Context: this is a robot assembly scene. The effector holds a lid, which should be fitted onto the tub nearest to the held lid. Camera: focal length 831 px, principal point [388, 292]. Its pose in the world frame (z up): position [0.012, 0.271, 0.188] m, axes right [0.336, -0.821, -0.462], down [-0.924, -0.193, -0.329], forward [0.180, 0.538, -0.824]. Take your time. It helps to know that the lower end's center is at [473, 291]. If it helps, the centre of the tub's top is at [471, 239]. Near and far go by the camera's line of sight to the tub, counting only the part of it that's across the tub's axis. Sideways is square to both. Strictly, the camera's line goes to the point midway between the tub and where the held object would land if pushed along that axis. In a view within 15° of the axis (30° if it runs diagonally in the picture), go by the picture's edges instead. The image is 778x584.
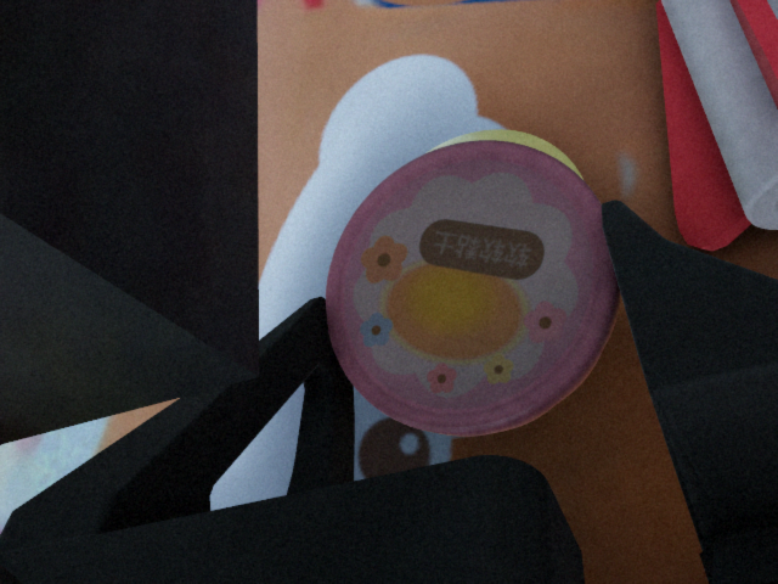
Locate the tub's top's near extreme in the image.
[555, 316]
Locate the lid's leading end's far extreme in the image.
[387, 207]
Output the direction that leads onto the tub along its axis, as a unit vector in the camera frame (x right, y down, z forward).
[0.46, 0.33, 0.82]
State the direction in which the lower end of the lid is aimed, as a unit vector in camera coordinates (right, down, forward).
[0.41, 0.30, 0.86]
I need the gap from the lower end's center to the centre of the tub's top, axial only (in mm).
6.4 mm
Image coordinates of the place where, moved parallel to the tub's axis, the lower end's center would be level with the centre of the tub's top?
[485, 301]
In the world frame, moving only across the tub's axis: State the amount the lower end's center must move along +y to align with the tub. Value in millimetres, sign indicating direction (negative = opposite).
7.9
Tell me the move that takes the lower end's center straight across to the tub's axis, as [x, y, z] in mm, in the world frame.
[12.5, 7.9, 0.0]
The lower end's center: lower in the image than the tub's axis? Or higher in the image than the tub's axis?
Lower
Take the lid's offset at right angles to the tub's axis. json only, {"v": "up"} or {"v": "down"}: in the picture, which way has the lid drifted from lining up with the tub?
{"v": "down"}
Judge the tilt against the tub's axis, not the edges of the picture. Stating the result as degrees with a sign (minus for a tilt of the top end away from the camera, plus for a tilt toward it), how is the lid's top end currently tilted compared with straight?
+4°
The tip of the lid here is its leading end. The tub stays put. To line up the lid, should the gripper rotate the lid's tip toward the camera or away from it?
Rotate the tip 4° toward the camera.
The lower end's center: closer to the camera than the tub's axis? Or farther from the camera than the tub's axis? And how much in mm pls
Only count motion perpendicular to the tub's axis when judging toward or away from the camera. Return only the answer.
Closer, 12.9 mm
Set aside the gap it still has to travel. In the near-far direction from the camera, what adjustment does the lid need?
Move it farther from the camera.
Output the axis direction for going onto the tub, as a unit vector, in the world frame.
[0.00, 0.00, -1.00]
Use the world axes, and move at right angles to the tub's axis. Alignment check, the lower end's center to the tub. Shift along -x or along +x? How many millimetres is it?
+x, 12.5 mm
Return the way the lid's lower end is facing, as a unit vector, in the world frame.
[0.02, 0.07, -1.00]
